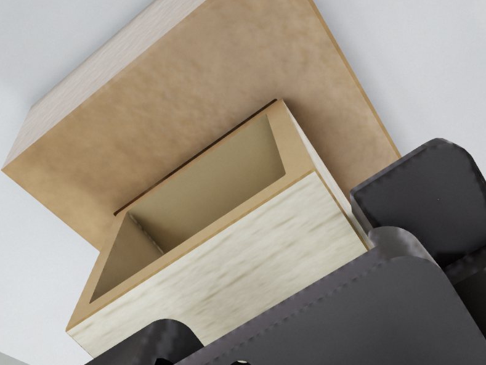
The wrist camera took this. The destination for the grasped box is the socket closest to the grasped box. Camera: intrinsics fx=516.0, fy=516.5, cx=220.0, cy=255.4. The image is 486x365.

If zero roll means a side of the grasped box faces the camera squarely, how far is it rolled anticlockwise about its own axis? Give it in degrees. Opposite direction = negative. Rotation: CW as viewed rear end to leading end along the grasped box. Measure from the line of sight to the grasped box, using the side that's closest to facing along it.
28

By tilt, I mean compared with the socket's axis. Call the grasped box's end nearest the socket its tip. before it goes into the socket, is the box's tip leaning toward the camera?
no

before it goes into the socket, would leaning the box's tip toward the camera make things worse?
no

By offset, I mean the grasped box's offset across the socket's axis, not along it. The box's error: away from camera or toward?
Toward the camera.

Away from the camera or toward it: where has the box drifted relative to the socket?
Toward it

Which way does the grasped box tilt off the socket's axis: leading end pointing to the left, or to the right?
right

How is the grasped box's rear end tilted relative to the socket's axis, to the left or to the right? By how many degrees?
2° left

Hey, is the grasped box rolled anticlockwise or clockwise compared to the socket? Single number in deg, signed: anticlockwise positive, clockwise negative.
-1

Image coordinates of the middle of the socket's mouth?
(246, 224)

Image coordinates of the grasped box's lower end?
(251, 234)

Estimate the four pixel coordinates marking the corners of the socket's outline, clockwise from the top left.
(112, 213), (275, 97), (370, 233), (226, 315)

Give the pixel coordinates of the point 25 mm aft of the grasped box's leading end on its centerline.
(254, 261)

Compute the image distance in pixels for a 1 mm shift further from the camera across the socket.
1.7

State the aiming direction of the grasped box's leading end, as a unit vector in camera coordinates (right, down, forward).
[0.00, -0.47, 0.88]

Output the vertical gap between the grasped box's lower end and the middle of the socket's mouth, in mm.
13

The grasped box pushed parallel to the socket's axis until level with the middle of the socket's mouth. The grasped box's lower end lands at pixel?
(248, 216)

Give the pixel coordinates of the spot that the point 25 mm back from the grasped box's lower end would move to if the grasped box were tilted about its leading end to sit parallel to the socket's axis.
(259, 272)
